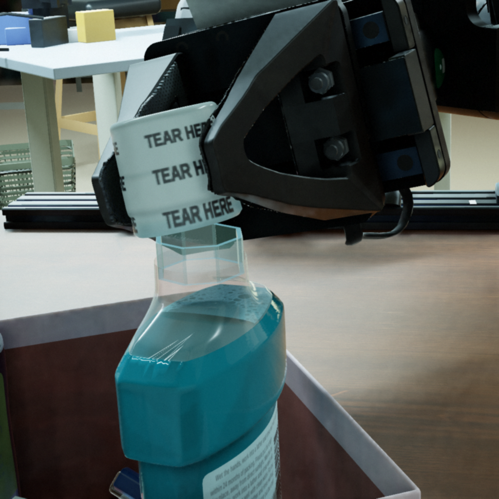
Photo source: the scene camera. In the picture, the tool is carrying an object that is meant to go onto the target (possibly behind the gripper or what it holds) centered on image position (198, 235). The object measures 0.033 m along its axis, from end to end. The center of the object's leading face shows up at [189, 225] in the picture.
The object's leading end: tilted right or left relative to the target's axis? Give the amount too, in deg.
Right, 9 degrees

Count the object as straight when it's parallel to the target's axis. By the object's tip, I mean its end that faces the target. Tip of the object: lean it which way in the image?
Left

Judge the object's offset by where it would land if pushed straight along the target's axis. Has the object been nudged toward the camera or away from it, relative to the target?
Toward it

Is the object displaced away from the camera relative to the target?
No

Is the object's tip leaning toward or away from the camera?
It's leaning toward the camera.

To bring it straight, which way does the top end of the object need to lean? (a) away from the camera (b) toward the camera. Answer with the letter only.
b

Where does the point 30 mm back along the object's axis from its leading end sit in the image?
[164, 121]

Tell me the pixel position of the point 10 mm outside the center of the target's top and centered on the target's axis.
[196, 201]

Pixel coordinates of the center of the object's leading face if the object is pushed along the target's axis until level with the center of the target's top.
[190, 238]

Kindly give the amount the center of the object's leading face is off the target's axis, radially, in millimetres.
3.7 mm
